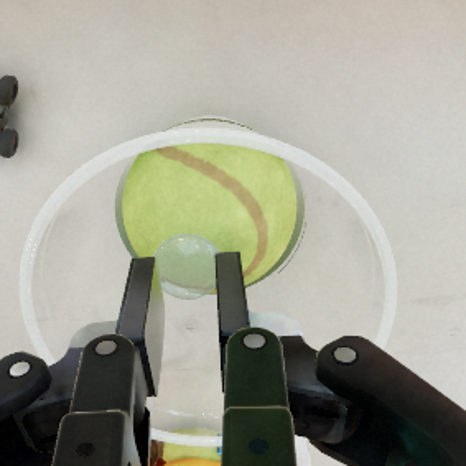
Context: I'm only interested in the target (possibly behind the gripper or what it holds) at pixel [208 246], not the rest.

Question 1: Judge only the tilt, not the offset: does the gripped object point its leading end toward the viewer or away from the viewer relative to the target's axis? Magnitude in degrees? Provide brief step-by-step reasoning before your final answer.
If it were straight, the gripped object would be seen about 30° from end-on
It's seen about 27° from end-on
Its back end leans 30 - 27 = 3° toward the viewer, so its leading end points away from the viewer
So: 3 deg away
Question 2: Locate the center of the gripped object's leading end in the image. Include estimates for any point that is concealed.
(187,262)
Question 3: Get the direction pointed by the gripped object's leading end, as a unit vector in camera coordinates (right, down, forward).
[0.03, -0.47, 0.88]
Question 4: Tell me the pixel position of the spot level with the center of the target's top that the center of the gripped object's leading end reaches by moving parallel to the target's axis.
(189,245)
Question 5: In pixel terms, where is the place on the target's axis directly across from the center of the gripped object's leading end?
(208,263)
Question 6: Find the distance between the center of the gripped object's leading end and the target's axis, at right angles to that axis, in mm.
6.1
